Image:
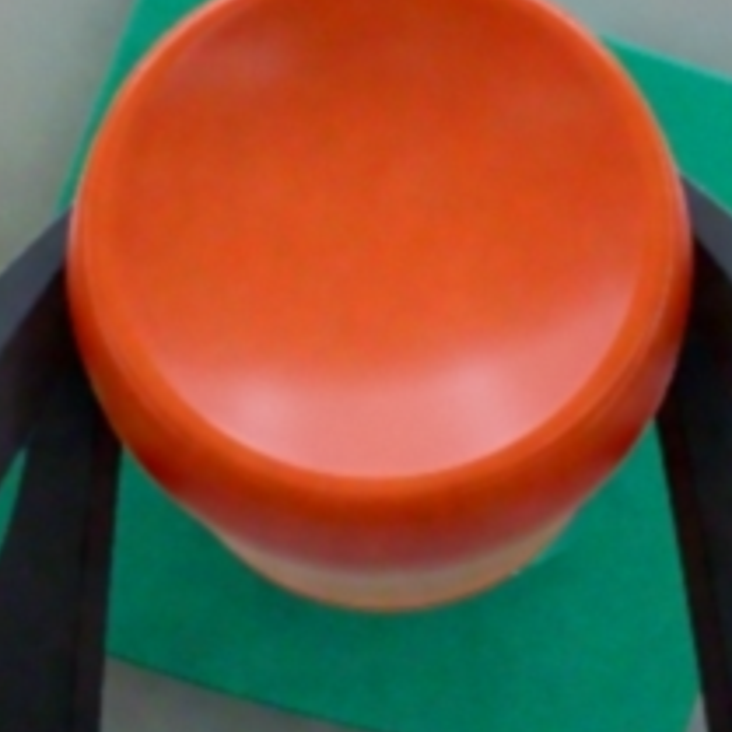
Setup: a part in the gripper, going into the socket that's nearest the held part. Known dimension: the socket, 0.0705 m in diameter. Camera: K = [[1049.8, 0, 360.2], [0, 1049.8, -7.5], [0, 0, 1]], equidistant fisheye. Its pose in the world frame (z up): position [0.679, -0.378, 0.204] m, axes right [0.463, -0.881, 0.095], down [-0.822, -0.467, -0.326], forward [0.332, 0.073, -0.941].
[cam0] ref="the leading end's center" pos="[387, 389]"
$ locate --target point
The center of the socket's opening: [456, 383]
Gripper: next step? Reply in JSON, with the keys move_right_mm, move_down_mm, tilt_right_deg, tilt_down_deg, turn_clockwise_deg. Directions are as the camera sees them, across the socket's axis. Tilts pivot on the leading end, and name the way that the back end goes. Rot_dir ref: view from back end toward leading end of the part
{"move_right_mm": 12.7, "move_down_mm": -0.5, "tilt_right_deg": 7, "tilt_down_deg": 12, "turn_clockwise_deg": 0}
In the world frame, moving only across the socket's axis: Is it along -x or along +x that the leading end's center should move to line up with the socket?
+x
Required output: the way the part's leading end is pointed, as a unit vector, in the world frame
[-0.13, -0.21, -0.97]
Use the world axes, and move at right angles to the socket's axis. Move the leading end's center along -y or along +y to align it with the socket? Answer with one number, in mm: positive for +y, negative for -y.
-11.0
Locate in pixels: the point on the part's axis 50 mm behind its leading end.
[382, 314]
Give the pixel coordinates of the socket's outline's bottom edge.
[456, 586]
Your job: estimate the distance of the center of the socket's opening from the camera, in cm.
17.9 cm
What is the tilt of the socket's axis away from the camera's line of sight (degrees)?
10.8°
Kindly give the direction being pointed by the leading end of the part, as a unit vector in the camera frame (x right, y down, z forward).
[0.03, 0.52, 0.85]
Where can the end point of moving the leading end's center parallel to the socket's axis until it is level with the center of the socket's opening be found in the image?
[380, 387]
